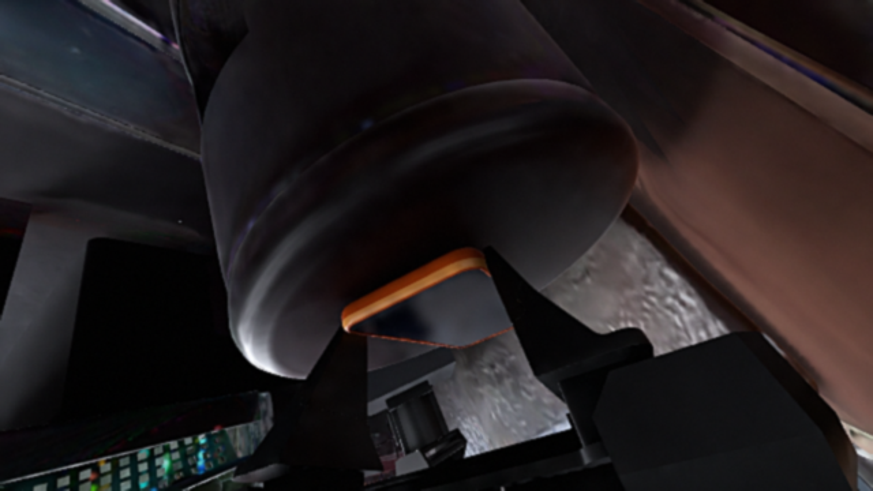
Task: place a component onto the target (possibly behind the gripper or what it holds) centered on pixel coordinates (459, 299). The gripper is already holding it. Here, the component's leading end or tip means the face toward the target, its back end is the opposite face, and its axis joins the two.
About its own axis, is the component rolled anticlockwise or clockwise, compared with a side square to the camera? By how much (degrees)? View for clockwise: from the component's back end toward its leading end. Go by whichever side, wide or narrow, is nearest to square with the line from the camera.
anticlockwise, 17°
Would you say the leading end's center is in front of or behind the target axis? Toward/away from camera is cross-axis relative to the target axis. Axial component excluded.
in front
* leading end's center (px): [461, 306]
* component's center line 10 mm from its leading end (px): [466, 319]
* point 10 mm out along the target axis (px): [465, 310]
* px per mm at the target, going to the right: 1.3
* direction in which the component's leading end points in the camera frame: [-0.28, -0.83, 0.48]
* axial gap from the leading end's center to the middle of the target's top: 11 mm
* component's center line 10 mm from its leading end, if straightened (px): [468, 319]
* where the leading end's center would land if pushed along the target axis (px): [454, 291]
